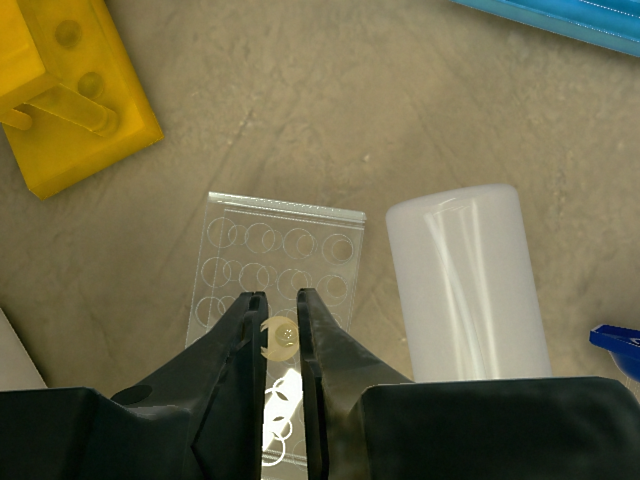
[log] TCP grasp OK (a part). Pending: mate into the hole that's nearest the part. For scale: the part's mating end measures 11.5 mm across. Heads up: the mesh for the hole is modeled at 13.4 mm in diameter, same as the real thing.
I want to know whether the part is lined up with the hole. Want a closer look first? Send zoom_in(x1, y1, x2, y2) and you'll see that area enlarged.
zoom_in(220, 290, 340, 410)
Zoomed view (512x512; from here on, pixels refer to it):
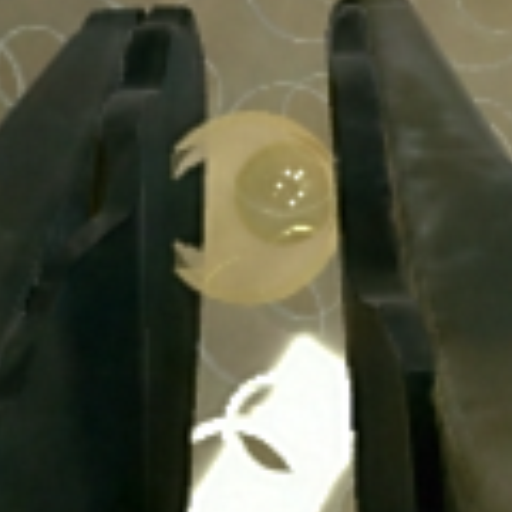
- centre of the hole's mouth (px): [283, 149]
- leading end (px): [286, 192]
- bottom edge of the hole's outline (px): [283, 213]
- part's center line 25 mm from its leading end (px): [277, 196]
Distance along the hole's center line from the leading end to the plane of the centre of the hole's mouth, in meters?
Unclear when looking along the axis: roughly 0.0000 to 0.0220 m. A side view would help.
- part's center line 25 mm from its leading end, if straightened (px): [231, 237]
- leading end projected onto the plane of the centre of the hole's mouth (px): [317, 166]
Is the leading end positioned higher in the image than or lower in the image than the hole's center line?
lower
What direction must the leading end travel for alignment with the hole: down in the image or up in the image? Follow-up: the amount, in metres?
0.0018 m up
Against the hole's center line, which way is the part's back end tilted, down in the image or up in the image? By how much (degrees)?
8° up
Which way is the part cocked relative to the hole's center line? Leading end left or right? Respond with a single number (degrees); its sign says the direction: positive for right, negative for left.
-9
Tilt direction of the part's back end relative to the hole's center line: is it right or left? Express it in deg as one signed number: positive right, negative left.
9
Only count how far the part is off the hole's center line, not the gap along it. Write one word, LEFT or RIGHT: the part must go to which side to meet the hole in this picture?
LEFT
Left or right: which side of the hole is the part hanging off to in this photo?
right
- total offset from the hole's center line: 0.0041 m
